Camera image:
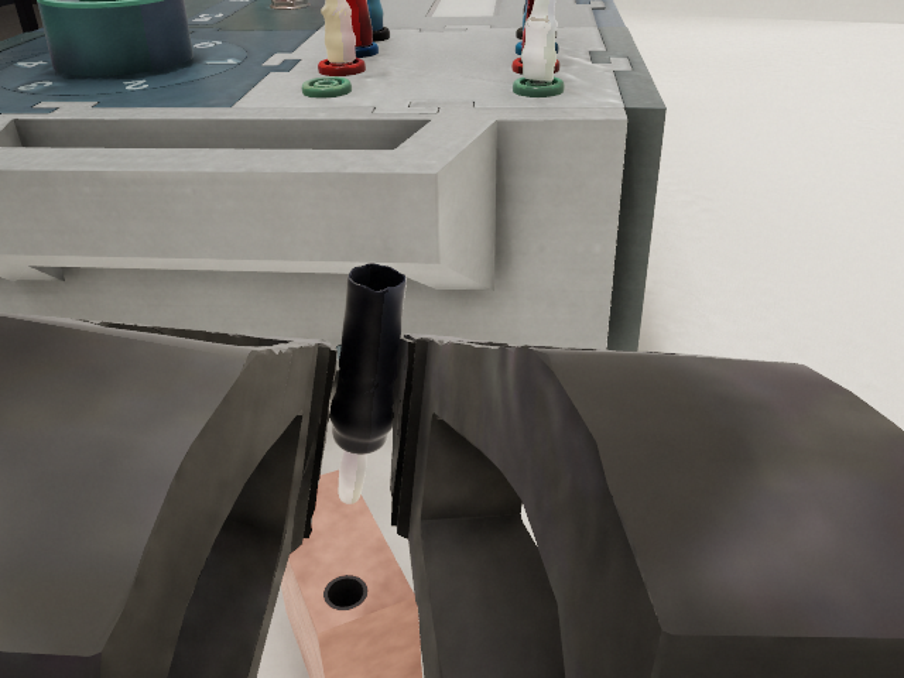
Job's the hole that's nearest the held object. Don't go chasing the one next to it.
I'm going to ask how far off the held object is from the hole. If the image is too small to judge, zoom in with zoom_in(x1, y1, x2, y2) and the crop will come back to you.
zoom_in(130, 250, 540, 660)
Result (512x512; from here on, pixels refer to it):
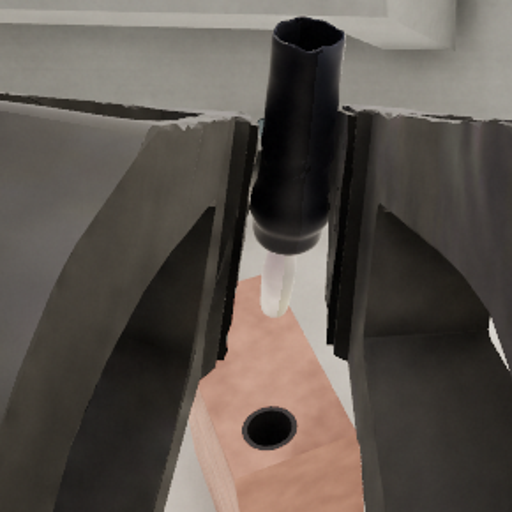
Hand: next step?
Swing the held object's top 8° left and 10° farther from the camera, pivoting on its lower end. Shift the held object 2.5 mm left. Then guide it straight in.
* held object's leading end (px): (274, 309)
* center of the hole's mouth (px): (269, 427)
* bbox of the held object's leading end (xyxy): [259, 298, 288, 321]
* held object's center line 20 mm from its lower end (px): (285, 198)
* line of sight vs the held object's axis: 39°
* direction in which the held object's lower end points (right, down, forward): [-0.15, 0.76, 0.64]
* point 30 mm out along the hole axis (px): (246, 259)
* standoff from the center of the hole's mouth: 21.3 mm
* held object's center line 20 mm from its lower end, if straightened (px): (258, 181)
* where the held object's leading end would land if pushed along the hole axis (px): (288, 425)
